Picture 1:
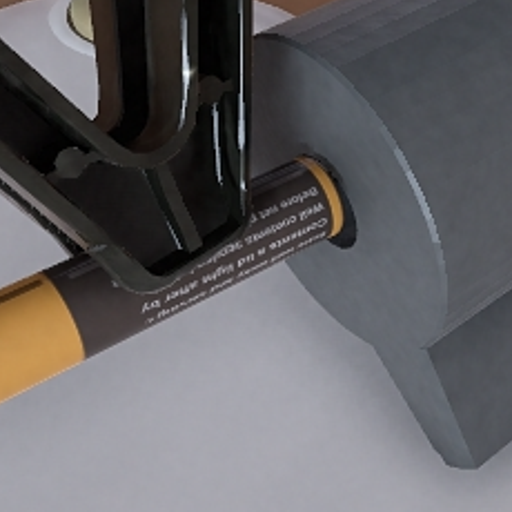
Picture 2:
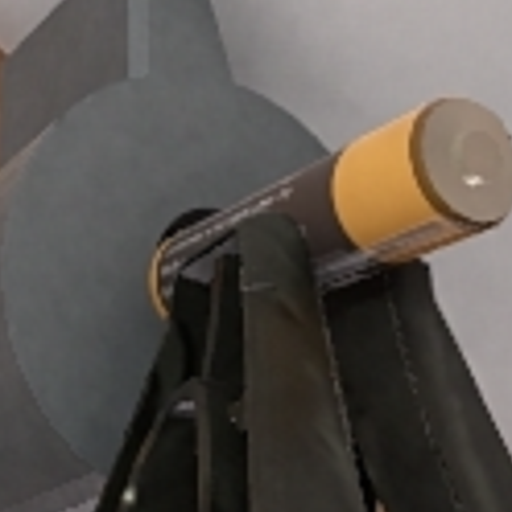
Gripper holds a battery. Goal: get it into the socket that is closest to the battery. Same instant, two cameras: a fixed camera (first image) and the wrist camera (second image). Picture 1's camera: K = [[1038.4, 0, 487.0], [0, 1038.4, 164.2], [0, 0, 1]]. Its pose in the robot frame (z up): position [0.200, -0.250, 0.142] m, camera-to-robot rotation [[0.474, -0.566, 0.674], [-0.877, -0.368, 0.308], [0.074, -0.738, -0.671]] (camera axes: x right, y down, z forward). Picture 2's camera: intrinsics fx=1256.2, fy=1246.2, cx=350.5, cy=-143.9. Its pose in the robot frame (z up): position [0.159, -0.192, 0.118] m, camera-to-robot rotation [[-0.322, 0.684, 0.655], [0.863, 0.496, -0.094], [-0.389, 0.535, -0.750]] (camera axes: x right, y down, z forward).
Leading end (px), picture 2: (193, 284)
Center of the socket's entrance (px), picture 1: (323, 202)
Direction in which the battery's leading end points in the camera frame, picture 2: [-0.56, 0.45, 0.70]
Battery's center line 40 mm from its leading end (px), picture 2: (442, 172)
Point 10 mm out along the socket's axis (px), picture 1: (255, 240)
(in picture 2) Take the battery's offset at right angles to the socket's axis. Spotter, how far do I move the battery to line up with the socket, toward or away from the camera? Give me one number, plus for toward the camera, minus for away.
-3.5 mm
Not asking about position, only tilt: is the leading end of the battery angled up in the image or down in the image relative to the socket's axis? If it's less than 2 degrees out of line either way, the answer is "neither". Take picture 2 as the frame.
Up
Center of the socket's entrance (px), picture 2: (213, 271)
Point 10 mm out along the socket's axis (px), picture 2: (265, 241)
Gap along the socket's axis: 1.1 mm
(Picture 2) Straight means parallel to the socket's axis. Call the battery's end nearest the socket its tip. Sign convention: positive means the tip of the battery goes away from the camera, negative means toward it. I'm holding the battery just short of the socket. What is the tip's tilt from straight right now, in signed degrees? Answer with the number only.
2.7
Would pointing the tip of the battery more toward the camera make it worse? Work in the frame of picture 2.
No
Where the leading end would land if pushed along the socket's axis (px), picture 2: (187, 288)
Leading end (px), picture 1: (322, 193)
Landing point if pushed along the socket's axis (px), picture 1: (330, 189)
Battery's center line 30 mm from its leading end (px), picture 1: (84, 305)
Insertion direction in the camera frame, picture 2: [-0.56, 0.50, 0.65]
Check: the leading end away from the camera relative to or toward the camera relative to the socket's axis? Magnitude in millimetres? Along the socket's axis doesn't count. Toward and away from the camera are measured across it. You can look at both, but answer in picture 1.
Toward, 3.4 mm
